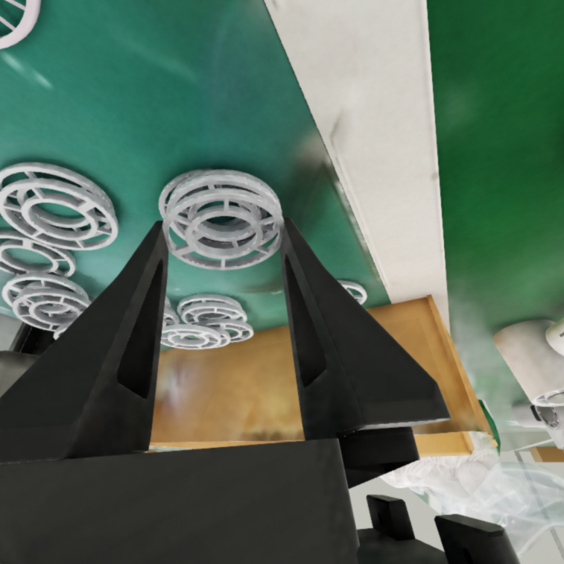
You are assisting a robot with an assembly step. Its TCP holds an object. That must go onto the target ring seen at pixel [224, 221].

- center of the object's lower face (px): (224, 229)
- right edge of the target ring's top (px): (282, 225)
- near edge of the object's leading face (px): (227, 187)
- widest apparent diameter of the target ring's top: 116 px
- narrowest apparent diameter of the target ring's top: 72 px
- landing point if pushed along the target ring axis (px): (225, 218)

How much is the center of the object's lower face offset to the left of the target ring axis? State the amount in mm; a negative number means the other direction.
0

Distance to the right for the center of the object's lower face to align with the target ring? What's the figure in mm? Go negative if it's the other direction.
0

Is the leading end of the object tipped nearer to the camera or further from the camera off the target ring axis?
further

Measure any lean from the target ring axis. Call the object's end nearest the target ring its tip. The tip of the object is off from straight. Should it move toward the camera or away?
toward

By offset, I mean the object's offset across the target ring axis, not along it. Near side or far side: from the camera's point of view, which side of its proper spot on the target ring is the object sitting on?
Near side

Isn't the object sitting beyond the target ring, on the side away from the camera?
No
